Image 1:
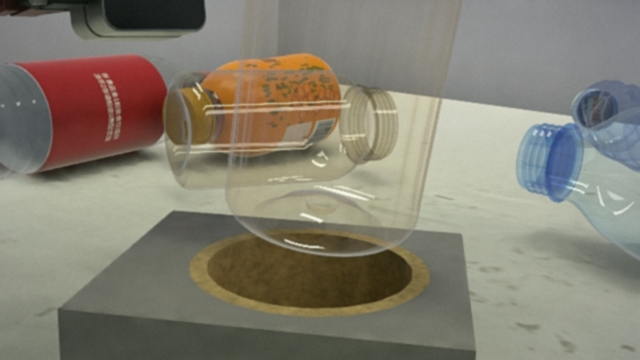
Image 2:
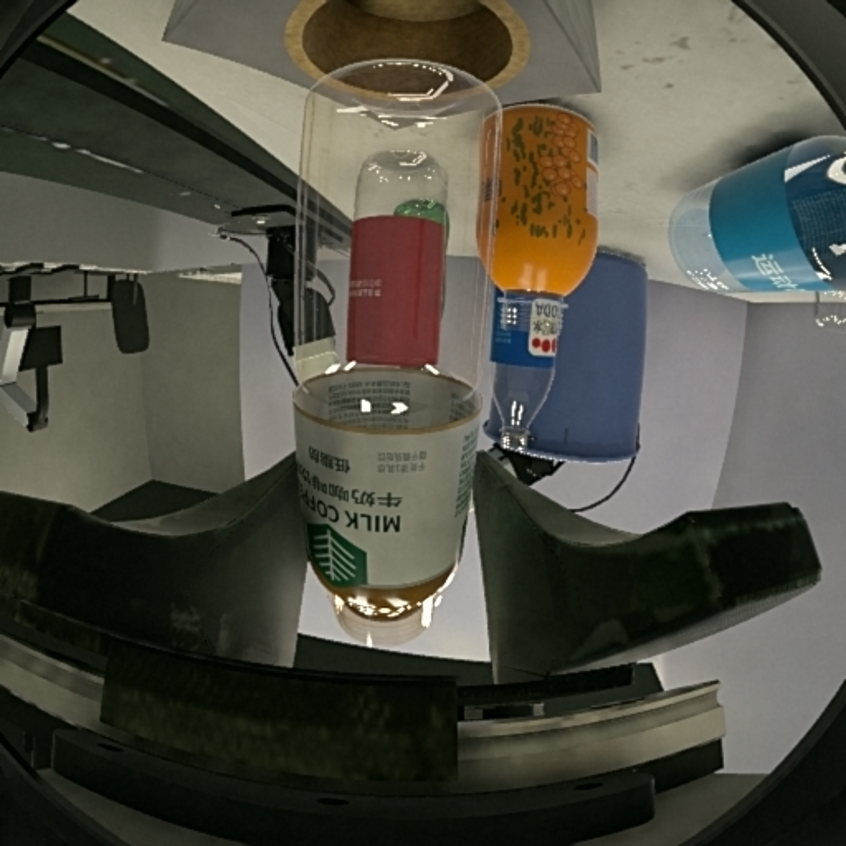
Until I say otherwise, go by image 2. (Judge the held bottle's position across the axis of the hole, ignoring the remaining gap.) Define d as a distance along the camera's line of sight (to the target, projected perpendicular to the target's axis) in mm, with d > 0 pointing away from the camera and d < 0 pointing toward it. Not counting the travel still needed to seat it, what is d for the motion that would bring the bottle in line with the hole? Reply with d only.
-2

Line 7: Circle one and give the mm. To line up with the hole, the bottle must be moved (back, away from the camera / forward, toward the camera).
Forward, toward the camera, 2 mm

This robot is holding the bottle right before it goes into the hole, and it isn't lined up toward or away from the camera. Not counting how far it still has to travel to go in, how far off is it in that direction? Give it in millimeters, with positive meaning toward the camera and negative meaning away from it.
-2 mm

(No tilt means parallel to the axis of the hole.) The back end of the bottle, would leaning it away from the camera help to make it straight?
No
